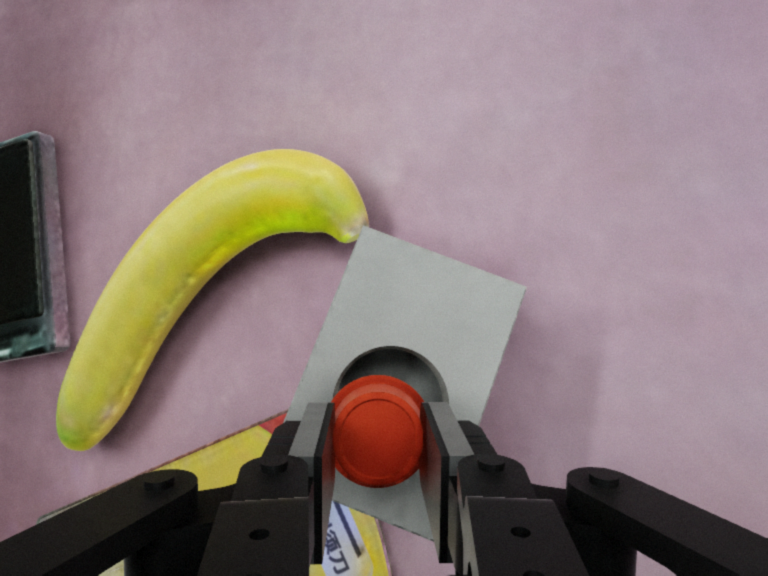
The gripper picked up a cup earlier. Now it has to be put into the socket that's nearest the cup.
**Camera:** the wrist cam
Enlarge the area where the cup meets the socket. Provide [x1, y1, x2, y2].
[230, 300, 490, 560]
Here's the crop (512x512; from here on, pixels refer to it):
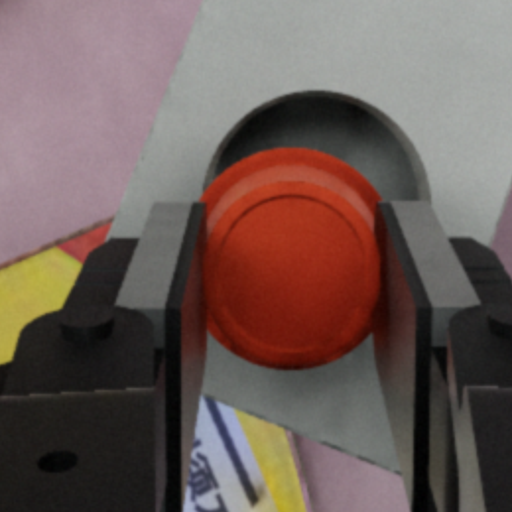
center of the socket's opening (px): (316,206)
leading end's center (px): (290,256)
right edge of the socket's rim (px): (431,206)
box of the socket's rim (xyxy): [201, 90, 431, 325]
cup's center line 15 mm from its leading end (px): (291,263)
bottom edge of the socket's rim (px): (316,326)
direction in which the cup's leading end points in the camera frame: [-0.02, 0.19, 0.98]
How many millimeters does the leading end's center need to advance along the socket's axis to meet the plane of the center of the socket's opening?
Unclear from nearly end-on: about 0 to 15 mm. A side view would help.
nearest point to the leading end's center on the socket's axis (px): (316,207)
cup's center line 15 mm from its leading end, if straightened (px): (290,267)
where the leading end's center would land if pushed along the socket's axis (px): (290,253)
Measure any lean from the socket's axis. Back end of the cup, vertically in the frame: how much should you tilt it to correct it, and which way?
2°, down
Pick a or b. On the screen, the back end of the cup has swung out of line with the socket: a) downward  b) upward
b
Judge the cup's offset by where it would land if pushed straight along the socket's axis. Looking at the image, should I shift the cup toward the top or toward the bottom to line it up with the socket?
Shift it toward the top of the image.
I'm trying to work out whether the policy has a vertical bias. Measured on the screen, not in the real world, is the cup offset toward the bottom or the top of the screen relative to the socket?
Bottom
